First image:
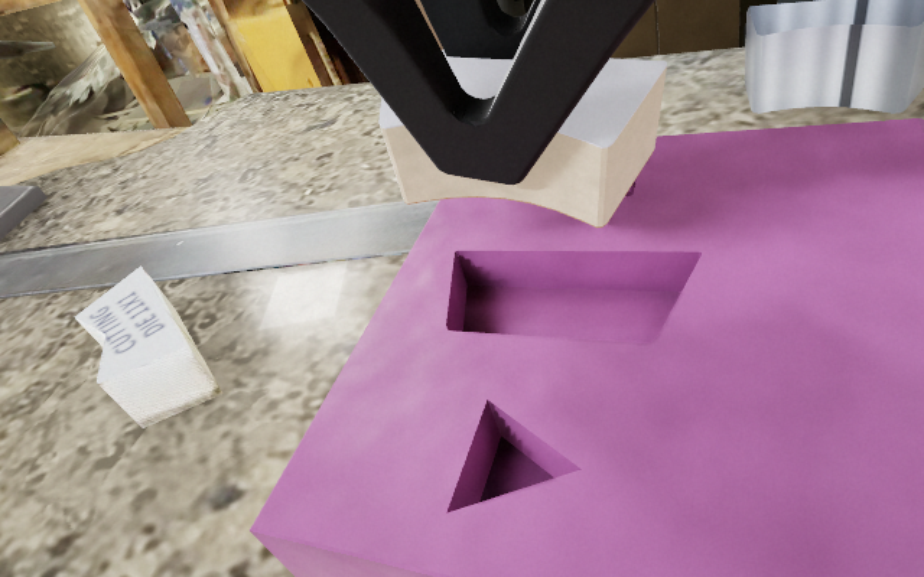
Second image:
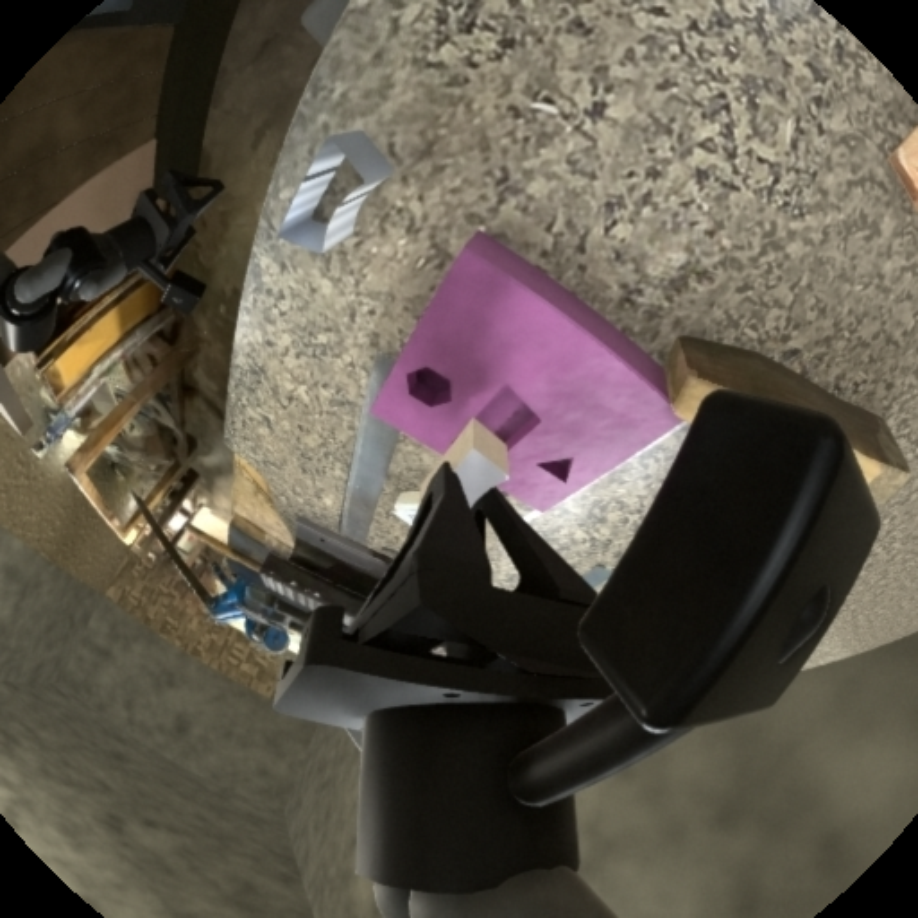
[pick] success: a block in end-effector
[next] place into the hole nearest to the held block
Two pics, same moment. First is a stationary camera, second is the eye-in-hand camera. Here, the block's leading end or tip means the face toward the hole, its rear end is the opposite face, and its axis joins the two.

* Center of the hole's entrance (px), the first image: (556, 291)
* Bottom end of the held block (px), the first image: (512, 174)
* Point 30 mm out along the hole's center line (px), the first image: (526, 158)
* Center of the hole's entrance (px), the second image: (497, 429)
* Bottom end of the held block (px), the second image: (465, 462)
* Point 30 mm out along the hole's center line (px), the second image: (482, 478)
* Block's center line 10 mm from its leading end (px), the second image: (464, 479)
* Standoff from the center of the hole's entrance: 22 mm
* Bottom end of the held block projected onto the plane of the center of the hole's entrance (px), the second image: (477, 428)
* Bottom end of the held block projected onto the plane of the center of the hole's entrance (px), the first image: (535, 265)
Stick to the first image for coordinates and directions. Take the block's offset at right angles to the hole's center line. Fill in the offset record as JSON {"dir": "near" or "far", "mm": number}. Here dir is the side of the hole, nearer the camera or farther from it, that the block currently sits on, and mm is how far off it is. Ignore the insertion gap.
{"dir": "far", "mm": 9}
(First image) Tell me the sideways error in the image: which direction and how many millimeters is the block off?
Left, 3 mm
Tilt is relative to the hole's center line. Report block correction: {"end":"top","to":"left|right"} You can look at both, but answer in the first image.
{"end":"top","to":"left"}
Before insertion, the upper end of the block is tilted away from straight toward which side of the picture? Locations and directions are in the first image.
Right
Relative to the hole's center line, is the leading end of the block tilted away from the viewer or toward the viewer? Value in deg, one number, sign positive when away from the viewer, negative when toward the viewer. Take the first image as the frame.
14
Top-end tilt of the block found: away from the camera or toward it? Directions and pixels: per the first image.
The top end is tilted 14° toward the camera.
